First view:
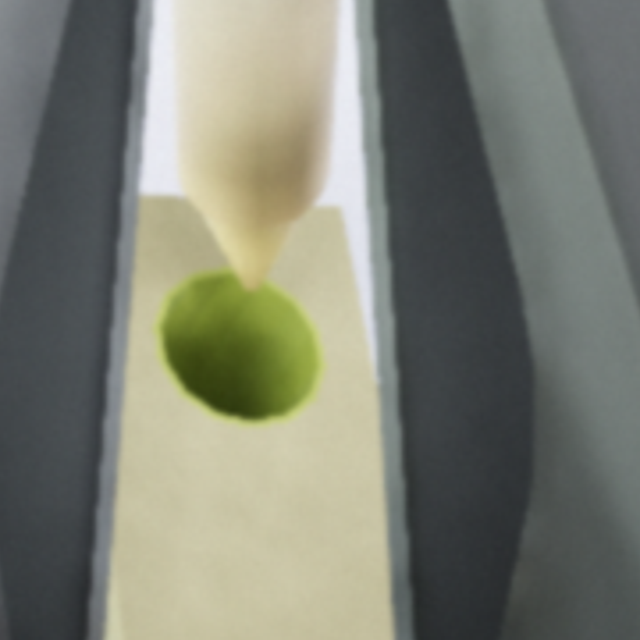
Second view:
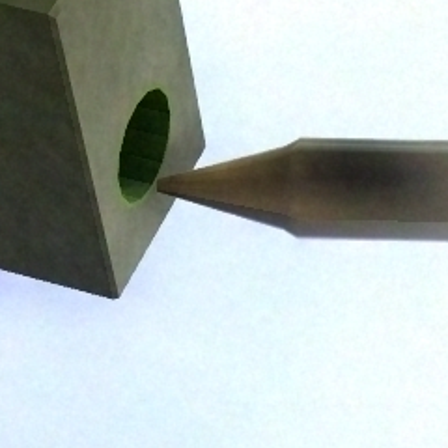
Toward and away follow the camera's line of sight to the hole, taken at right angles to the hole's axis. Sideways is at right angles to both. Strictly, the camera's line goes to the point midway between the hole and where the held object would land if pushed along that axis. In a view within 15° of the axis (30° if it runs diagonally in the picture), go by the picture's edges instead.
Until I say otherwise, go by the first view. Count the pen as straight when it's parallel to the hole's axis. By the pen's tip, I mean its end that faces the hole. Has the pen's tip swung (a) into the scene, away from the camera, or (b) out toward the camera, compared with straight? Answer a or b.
a
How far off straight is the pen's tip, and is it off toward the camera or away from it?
10°, away from the camera
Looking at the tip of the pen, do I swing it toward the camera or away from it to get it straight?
Toward
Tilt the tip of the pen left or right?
Left
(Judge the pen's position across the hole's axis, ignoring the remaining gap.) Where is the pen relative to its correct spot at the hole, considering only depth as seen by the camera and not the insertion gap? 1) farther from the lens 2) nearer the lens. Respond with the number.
1
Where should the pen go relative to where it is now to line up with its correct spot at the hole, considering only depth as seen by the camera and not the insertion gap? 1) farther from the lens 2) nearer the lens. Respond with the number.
2
